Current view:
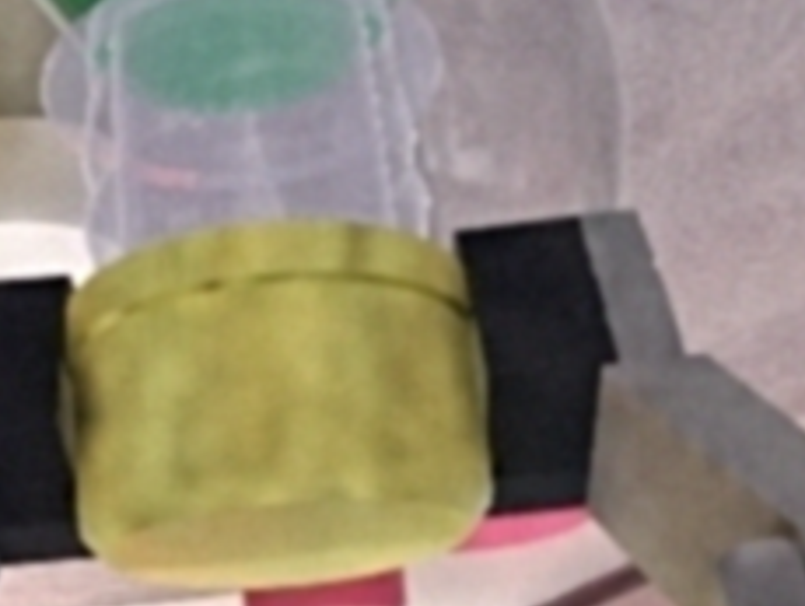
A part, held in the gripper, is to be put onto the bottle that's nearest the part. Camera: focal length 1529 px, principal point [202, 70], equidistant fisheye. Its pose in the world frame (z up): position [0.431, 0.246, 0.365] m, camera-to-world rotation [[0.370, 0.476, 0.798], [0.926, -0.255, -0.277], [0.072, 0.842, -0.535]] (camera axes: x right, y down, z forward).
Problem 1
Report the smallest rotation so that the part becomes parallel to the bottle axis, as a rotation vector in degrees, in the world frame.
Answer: [-1, -1, 0]
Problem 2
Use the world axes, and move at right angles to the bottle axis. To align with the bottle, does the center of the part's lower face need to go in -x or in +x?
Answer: -x
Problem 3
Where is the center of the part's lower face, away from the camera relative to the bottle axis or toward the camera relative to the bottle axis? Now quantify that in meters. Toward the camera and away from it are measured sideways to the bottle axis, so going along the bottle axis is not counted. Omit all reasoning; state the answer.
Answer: away, 0.0015 m
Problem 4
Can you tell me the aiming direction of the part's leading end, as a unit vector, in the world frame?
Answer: [-0.02, 0.01, -1.00]
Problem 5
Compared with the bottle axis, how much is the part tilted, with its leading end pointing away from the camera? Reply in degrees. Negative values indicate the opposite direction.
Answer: -1
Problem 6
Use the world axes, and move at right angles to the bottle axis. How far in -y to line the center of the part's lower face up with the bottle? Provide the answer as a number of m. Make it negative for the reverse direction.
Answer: -0.0003
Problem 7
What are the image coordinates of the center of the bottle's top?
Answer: [262, 281]
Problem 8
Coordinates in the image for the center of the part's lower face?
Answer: [267, 306]
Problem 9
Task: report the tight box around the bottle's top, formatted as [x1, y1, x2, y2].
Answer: [97, 205, 425, 345]
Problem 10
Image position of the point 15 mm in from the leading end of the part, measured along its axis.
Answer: [284, 492]
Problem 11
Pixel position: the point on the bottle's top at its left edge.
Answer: [97, 297]
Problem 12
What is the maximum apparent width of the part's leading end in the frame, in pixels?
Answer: 400 px
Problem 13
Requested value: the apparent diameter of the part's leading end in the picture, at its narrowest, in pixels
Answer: 151 px
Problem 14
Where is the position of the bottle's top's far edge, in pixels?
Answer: [268, 343]
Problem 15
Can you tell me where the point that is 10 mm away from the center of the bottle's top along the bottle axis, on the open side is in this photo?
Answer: [274, 402]
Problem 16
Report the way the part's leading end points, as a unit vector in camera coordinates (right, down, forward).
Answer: [-0.07, -0.85, 0.52]
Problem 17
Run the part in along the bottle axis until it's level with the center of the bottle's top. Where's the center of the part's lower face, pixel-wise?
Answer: [265, 289]
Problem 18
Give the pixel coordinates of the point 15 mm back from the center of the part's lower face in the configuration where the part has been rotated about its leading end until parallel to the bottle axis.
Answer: [285, 491]
